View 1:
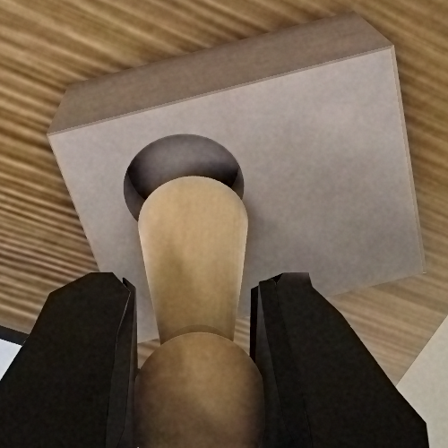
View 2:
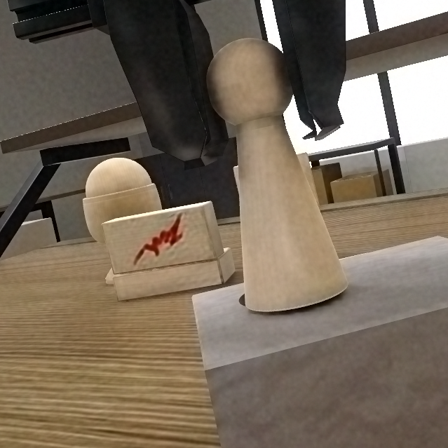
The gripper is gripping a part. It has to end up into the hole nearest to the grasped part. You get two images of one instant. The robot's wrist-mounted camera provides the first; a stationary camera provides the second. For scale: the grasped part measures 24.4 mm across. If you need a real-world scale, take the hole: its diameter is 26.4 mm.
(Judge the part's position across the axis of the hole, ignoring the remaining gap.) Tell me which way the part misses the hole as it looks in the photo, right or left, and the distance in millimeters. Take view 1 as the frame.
Right, 1.7 millimeters
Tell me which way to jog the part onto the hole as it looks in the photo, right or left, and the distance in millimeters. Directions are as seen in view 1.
Left, 1.7 millimeters
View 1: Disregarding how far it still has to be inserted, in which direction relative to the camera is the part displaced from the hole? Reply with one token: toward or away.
away
